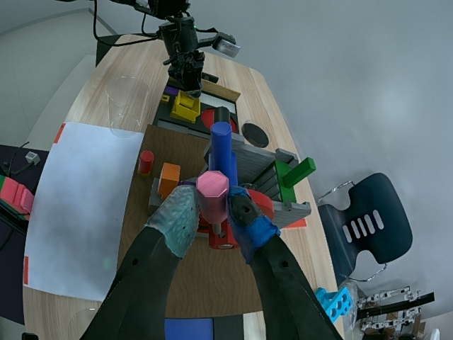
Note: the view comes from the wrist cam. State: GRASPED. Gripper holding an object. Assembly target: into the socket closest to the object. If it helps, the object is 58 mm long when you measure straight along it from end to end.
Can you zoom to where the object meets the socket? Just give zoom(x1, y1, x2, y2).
zoom(160, 180, 260, 280)
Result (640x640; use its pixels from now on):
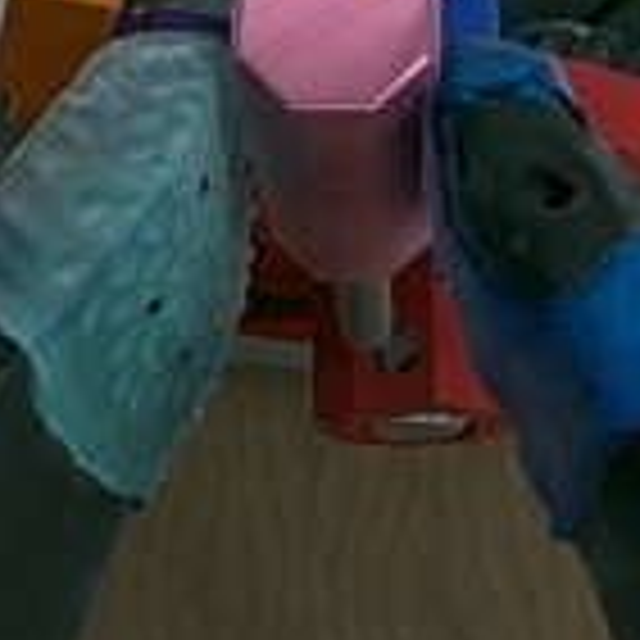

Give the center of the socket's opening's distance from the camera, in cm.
13.7 cm

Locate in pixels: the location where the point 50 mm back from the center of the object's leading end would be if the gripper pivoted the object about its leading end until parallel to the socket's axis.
(174, 121)

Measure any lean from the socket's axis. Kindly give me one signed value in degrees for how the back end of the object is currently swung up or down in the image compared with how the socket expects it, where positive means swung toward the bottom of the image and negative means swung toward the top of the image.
-2°

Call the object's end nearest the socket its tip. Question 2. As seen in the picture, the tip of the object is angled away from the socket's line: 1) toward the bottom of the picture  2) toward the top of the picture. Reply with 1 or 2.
1

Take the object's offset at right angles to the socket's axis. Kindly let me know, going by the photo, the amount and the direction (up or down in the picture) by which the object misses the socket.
Down, 1.5 mm

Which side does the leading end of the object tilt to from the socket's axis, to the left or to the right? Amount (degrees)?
Left, 12 degrees

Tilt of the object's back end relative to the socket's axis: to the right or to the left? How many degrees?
Right, 12 degrees

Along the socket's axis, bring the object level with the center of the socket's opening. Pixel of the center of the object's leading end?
(394, 361)

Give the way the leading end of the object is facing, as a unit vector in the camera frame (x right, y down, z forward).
[-0.01, 0.59, 0.81]

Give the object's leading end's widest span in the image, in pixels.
46 px

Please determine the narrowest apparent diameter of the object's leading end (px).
43 px

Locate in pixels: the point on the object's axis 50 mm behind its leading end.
(340, 87)

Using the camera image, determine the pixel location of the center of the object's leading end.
(366, 331)

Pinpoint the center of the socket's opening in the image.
(393, 347)

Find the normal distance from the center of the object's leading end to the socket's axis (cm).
0.15 cm
